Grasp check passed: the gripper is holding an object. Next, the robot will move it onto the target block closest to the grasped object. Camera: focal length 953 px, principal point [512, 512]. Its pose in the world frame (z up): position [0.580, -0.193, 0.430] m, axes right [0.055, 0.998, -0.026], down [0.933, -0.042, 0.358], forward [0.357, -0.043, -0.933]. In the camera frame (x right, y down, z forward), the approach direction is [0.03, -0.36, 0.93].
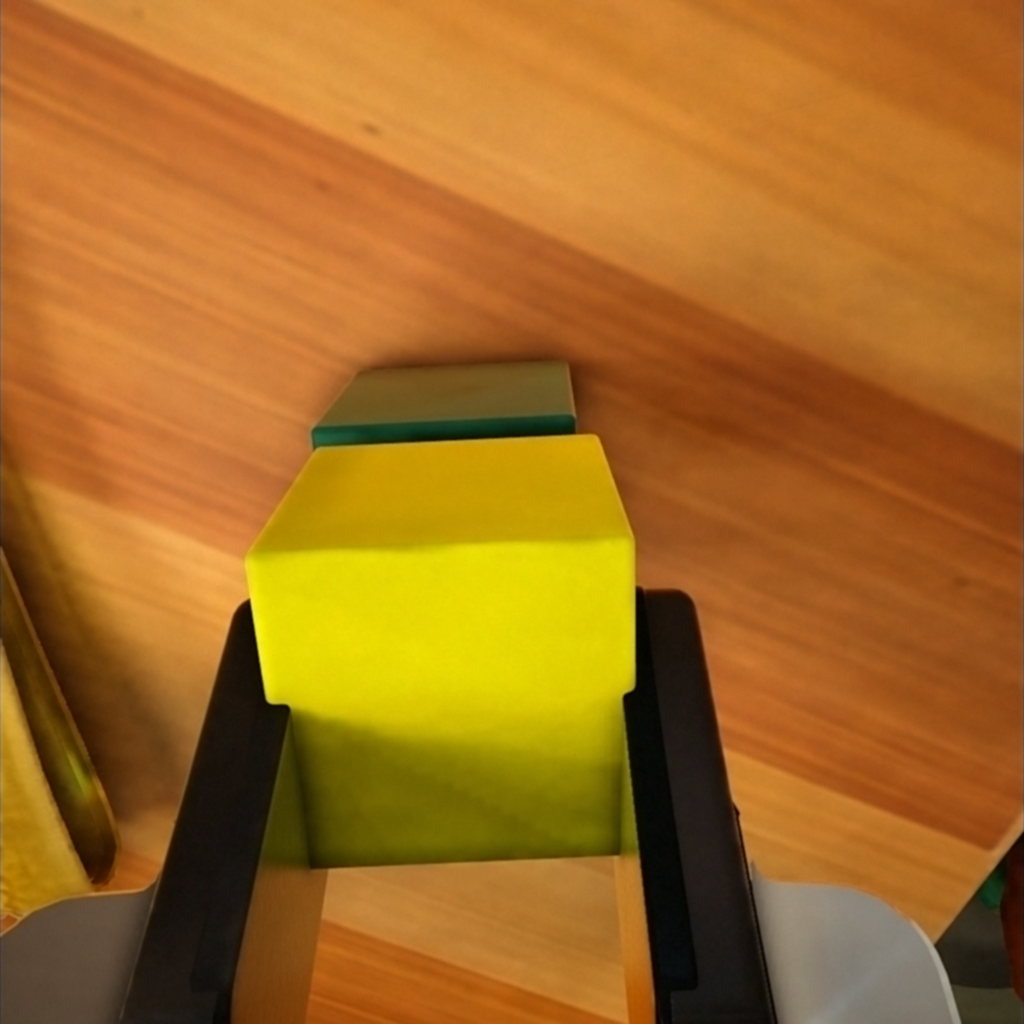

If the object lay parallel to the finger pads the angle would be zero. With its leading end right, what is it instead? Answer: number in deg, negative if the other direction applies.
-1

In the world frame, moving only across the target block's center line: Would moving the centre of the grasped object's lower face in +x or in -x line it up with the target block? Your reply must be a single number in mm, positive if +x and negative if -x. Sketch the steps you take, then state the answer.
Move right ≈ -1.9 mm, along [0.25, 0.97, 0.00]
Move away from the camera ≈ 0.2 mm, along [0.97, -0.25, 0.00]
x: -1.9 × 0.25 + 0.2 × 0.97 = -0.3 mm
Answer: -0.3

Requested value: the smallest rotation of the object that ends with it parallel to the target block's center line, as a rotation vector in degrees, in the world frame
[2, 1, 0]

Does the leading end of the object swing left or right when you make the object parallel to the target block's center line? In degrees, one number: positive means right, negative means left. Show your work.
Leading end at [465, 569]
20 mm back along its center line: [457, 660]
If it were straight, that would be at [449, 663]
The difference has a component of 6.9 px right
At about 11.34 px/mm, that's 6.9 / 11.34 = 0.6 mm
Its back end leans asin(0.6 / 20) = 2° that way, so its leading end points left
Answer: 2

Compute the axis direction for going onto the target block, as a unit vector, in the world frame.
[0.00, 0.00, -1.00]

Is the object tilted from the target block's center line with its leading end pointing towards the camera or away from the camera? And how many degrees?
Away, 1 degree

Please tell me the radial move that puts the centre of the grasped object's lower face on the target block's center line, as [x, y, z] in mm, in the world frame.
[-0.3, -1.9, 0.0]

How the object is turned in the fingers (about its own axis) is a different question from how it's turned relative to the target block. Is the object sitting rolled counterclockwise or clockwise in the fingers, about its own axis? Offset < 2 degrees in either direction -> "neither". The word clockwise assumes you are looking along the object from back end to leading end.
neither
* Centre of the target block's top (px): [452, 546]
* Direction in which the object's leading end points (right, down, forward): [-0.01, -0.34, 0.94]
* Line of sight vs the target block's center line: 24 degrees
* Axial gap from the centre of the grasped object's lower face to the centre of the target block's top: 6.0 mm
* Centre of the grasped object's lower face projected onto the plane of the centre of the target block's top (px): [469, 547]
